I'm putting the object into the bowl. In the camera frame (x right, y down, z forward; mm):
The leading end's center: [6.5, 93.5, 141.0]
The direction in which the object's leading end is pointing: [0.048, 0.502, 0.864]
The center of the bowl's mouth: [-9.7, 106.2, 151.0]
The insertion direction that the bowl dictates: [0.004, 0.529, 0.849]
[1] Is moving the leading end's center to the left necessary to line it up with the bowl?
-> yes
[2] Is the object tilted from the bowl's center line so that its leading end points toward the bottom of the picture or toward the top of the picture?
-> up
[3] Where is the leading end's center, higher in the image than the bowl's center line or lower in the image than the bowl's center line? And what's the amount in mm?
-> 5.5 mm higher
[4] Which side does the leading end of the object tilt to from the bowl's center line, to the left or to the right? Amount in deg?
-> 2° right
